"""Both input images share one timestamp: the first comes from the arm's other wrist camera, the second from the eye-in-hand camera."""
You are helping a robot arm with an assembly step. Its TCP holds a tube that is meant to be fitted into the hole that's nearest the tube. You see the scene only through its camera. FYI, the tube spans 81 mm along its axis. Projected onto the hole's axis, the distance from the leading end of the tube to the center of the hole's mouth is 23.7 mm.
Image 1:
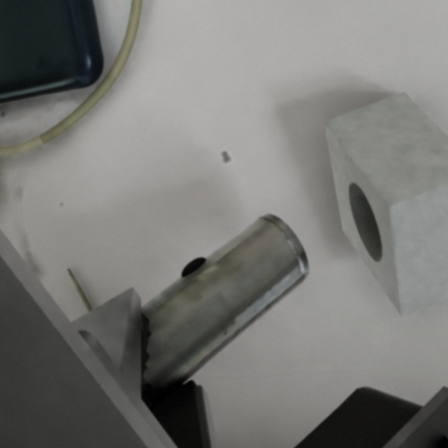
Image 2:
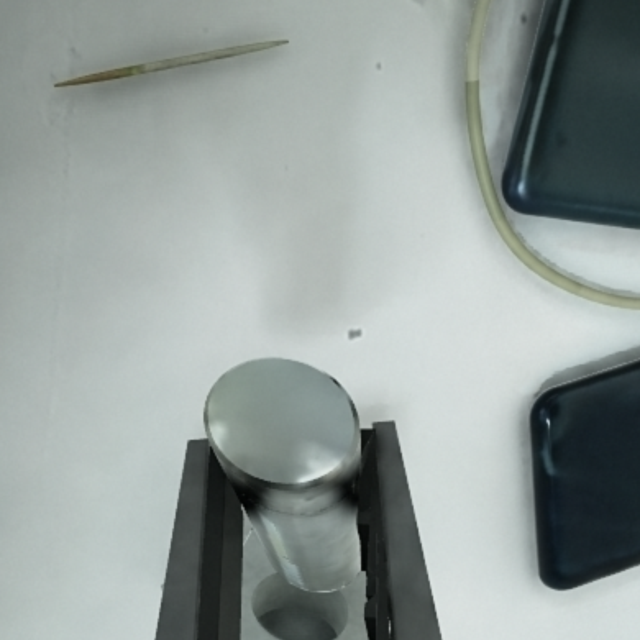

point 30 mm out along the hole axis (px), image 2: (310, 536)
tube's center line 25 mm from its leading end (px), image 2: (309, 519)

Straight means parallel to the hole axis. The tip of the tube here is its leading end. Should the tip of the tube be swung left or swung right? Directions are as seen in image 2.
It should be swung left.
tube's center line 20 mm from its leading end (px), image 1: (230, 289)

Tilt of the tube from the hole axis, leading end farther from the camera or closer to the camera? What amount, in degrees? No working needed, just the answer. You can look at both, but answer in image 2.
21.6° farther

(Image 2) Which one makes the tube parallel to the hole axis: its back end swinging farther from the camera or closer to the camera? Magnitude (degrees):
21.6° farther
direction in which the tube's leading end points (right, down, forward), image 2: [0.10, 0.30, 0.95]
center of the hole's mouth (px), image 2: (299, 607)
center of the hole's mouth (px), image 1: (365, 223)
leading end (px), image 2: (314, 550)
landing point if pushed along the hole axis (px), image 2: (306, 605)
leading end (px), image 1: (285, 248)
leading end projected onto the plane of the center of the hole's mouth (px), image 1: (363, 217)

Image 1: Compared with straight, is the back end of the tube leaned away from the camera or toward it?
Toward the camera

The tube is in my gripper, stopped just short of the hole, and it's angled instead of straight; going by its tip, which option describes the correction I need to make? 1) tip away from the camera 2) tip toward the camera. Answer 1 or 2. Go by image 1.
2

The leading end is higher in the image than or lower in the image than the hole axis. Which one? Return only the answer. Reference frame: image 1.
higher
